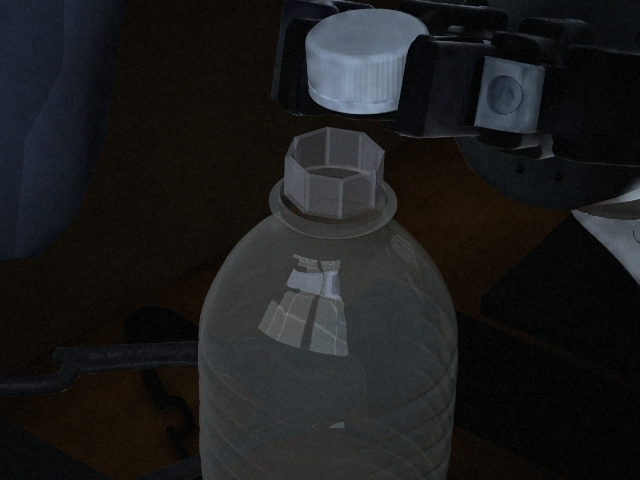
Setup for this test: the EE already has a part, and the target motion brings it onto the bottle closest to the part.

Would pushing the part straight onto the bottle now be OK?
Not yet. Swing the part's top 6° to the right and 6° toward the viewer, pivoting on its leading end. Shift the part 7.5 mm to the left and 10.2 mm toward the viewer. Then guide it straight on.
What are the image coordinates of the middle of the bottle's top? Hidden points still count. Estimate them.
(334, 153)
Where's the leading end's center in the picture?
(370, 87)
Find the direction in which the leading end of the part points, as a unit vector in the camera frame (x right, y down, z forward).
[0.07, 0.86, 0.50]
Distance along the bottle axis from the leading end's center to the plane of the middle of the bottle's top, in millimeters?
12.3 mm
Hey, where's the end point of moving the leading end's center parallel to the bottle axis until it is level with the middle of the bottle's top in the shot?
(367, 131)
